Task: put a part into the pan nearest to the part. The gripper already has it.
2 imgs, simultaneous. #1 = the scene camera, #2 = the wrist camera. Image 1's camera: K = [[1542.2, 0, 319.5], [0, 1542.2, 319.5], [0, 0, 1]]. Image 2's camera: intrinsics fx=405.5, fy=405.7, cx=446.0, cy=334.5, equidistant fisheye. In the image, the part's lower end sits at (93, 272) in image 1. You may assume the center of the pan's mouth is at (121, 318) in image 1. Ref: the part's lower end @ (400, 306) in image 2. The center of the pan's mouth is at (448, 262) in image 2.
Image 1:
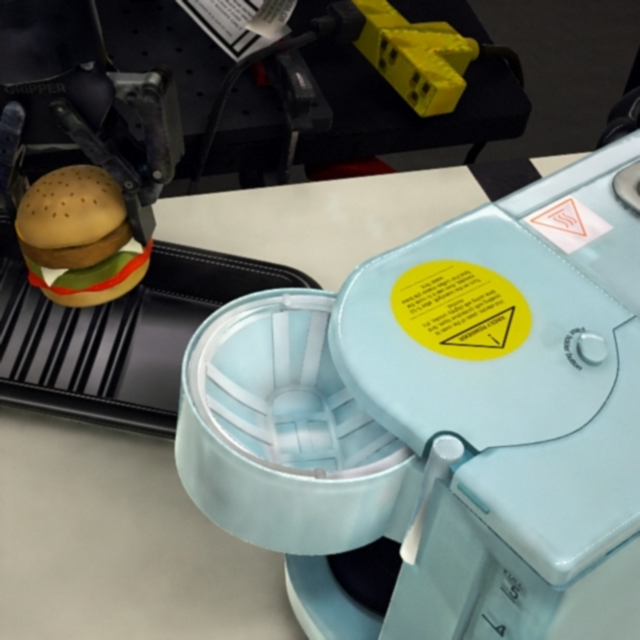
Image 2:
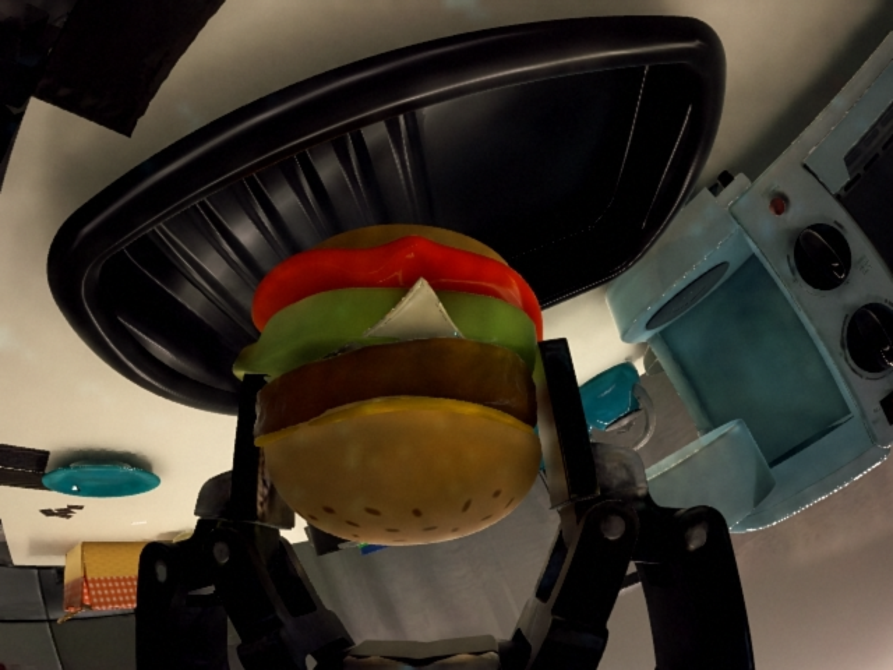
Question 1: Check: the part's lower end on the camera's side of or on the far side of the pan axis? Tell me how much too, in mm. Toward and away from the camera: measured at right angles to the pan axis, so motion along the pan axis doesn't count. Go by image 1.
far side, 19 mm
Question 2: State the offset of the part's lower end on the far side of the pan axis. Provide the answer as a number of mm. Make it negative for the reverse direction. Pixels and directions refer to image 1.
19
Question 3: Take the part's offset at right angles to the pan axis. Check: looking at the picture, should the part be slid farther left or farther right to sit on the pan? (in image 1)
Farther right
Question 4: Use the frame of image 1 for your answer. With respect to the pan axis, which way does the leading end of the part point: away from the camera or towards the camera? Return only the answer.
towards
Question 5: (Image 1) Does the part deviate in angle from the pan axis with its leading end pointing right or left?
right
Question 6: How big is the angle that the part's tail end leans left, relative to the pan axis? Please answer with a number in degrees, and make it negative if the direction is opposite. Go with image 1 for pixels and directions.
17
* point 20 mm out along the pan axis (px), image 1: (123, 294)
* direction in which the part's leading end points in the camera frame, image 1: [0.16, 0.76, 0.63]
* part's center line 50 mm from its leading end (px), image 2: (407, 484)
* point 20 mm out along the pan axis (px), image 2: (472, 308)
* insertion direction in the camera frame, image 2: [-0.38, -0.82, 0.43]
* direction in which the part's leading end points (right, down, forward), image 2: [-0.08, -0.88, 0.47]
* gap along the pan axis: 18 mm
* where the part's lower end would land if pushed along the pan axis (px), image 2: (381, 260)
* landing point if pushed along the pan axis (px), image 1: (92, 294)
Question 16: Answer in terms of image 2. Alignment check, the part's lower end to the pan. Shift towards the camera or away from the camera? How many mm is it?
away, 17 mm
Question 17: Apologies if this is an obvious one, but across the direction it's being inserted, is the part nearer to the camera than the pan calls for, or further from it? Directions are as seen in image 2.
nearer
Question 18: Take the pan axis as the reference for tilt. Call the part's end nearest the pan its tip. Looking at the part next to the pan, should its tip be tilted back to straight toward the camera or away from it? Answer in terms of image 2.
Its tip should be tilted back toward the camera.
